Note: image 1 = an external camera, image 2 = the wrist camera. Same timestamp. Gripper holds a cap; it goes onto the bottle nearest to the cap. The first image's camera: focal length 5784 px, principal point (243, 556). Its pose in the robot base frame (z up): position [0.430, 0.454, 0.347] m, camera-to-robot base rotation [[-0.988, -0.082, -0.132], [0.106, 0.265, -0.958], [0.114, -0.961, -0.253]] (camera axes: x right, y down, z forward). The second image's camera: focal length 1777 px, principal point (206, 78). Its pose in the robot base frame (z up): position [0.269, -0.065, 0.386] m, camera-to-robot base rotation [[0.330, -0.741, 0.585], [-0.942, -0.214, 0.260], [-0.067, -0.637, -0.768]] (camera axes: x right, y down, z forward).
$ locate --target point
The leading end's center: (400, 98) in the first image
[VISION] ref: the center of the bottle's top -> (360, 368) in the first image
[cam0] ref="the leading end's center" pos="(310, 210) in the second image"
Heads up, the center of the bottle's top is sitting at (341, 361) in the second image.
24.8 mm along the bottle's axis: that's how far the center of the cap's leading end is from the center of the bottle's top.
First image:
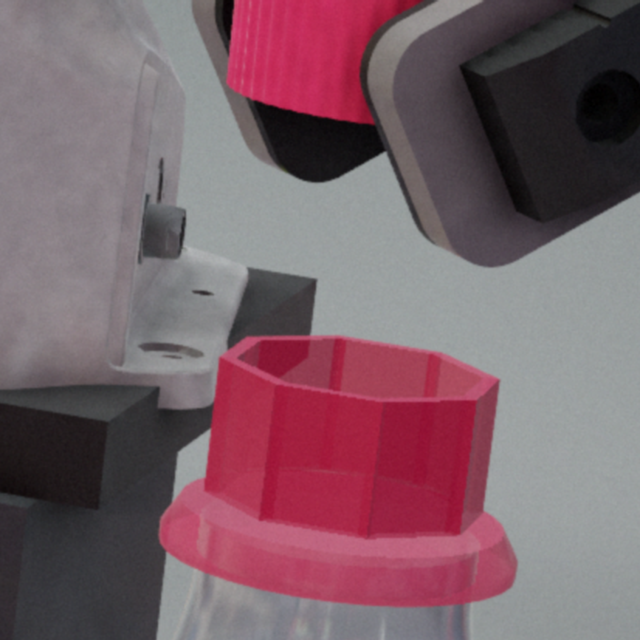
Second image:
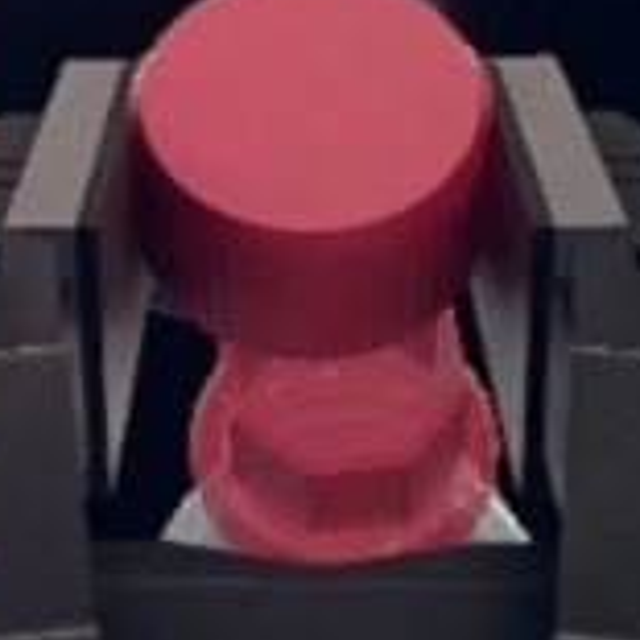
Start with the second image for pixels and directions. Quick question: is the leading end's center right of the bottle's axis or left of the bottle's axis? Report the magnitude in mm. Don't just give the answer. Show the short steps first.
Leading end at (310, 210), bottle at (341, 361)
Gap along the axis ≈ 24.8 mm
Pushed straight on, it lands at (315, 357)
Its miss has a component of 25.4 px left
Scale that way ≈ 10.31 px/mm
Offset = 25.4 / 10.31 = 2.5 mm
So: Left, 2.5 mm

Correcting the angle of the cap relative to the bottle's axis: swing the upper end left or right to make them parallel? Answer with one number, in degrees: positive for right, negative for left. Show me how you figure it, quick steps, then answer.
Leading end at (310, 210)
10 mm back along its center line: (309, 138)
If it were straight, that would be at (307, 139)
The difference has a component of 2.3 px right
At about 12.16 px/mm, that's 2.3 / 12.16 = 0.2 mm
Its upper end leans asin(0.2 / 10) = 1° that way, so its leading end points left
So: -1

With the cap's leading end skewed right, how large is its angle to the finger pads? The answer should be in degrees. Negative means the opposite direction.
0

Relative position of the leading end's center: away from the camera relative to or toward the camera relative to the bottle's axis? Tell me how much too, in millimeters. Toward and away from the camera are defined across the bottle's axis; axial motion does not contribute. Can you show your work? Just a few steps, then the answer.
The second image: leading end at (310, 210), bottle at (341, 361)
The first image: leading end at (400, 98), bottle at (360, 368)
Let g be the gap along the axis, d the offset away from the second image's camera, and s the offset to the right in the second image
s ≈ -2.5 mm
In the second image it looks 13.0 mm out along the axis: 0.51 g + 0.86 d + 0.01 s = 13.0
In the first image it looks 23.6 mm out along the axis: 0.98 g - 0.1 d + 0.2 s = 23.6
Solving: g = 24.6 mm, d = 0.5 mm
So: Away, 0.5 mm
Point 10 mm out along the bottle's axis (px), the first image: (373, 257)
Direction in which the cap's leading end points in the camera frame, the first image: [-0.10, 0.97, 0.24]
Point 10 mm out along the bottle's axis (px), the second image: (340, 306)
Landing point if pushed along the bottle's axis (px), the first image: (366, 374)
